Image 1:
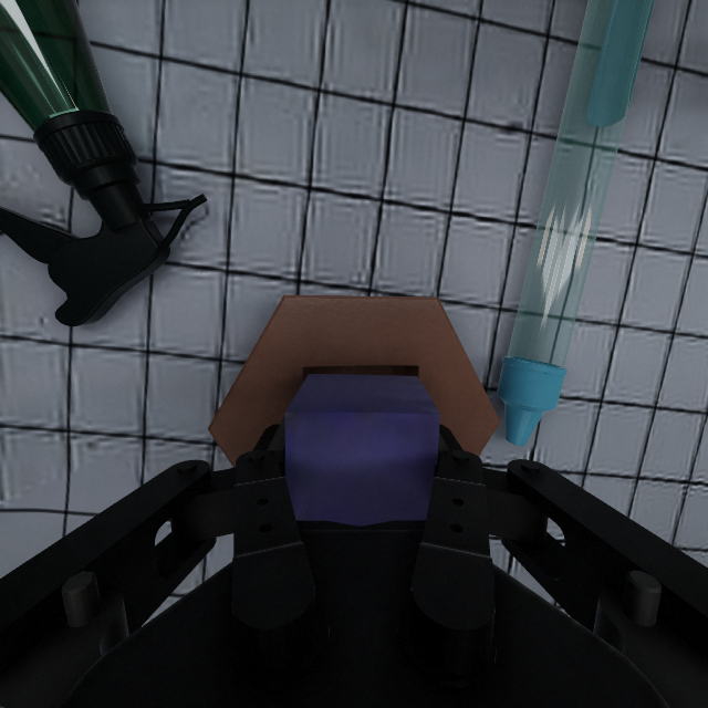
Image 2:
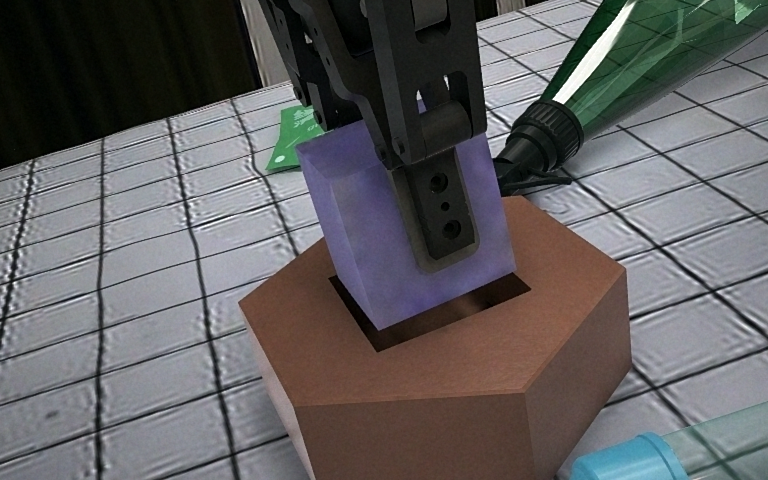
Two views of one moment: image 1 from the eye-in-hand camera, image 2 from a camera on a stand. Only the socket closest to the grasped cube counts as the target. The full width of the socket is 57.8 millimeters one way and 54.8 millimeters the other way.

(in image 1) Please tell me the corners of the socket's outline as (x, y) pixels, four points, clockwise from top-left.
(301, 365), (419, 365), (414, 480), (302, 485)

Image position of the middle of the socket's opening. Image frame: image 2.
(423, 284)

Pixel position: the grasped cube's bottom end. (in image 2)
(421, 274)

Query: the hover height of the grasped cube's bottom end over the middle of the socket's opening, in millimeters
4

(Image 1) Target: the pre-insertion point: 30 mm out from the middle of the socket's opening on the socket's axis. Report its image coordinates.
(370, 451)

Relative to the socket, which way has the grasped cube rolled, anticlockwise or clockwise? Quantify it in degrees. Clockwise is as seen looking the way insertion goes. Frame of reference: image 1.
0 deg

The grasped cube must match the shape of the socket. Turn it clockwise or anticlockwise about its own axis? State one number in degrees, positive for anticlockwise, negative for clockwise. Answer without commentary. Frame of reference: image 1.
0

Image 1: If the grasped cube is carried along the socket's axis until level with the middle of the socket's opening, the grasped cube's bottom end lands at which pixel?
(360, 425)

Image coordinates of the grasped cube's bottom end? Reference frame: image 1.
(361, 428)

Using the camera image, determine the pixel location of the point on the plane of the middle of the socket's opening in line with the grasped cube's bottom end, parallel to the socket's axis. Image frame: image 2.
(423, 284)

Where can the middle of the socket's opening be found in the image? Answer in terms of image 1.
(360, 425)

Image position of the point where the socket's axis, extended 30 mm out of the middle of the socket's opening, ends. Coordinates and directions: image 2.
(408, 210)

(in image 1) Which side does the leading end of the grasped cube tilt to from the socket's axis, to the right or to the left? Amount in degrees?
7 deg right

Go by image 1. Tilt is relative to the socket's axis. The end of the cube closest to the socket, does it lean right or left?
It leans right.
